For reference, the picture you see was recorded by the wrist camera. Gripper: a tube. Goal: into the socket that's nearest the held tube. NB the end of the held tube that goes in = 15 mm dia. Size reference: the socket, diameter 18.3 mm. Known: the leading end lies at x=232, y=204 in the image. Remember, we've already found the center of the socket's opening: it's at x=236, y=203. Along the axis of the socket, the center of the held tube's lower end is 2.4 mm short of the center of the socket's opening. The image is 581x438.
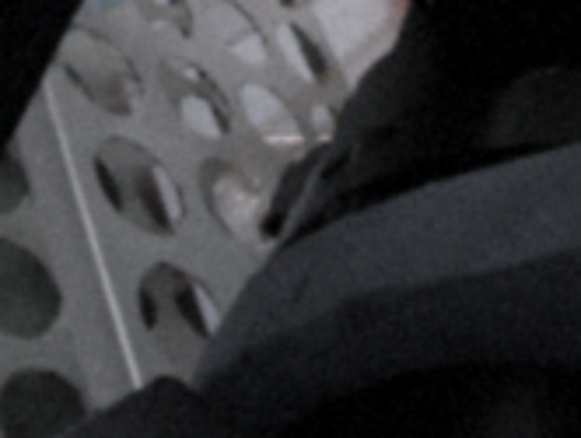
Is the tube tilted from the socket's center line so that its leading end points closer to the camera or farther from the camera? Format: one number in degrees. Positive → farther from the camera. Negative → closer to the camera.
-1
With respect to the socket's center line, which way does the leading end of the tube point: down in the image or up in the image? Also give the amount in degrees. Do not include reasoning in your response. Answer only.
down, 2°
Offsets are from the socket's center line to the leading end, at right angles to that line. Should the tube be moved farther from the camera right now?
Yes
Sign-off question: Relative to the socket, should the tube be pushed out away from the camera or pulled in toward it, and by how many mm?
Out away from the camera, 5.5 mm
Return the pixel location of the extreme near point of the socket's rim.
x=213, y=221
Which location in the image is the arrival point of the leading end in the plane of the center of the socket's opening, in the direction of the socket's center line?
x=222, y=212
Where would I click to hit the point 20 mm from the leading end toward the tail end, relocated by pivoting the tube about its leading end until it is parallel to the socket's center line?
x=319, y=138
